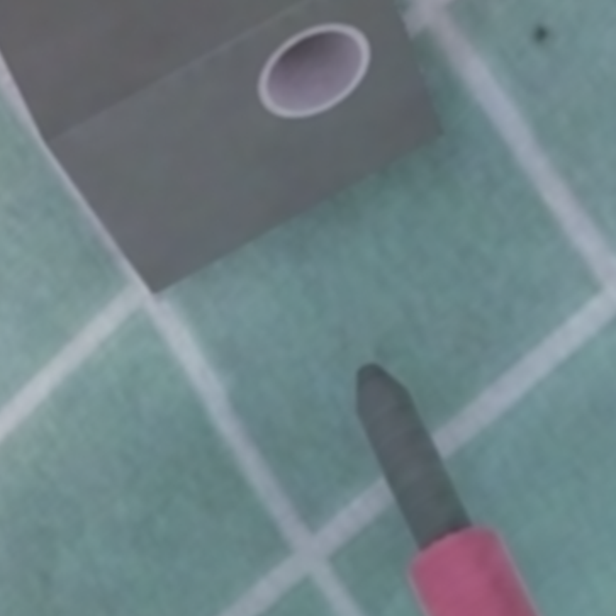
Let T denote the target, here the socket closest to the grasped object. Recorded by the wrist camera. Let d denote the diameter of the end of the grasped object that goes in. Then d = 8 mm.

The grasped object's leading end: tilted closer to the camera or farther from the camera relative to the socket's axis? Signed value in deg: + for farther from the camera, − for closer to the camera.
2
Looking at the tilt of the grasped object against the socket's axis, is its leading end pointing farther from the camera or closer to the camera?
farther
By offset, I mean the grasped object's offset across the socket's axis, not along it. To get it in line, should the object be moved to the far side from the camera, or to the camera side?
To the far side from the camera, 6.1 mm.
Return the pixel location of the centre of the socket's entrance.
(314, 71)
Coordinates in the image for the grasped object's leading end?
(366, 368)
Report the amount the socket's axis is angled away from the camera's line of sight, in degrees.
51°
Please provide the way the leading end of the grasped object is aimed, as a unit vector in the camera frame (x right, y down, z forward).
[-0.38, -0.82, 0.43]
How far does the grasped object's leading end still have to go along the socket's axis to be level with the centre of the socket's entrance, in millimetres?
34.5 mm
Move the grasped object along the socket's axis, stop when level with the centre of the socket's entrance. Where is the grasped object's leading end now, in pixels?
(208, 82)
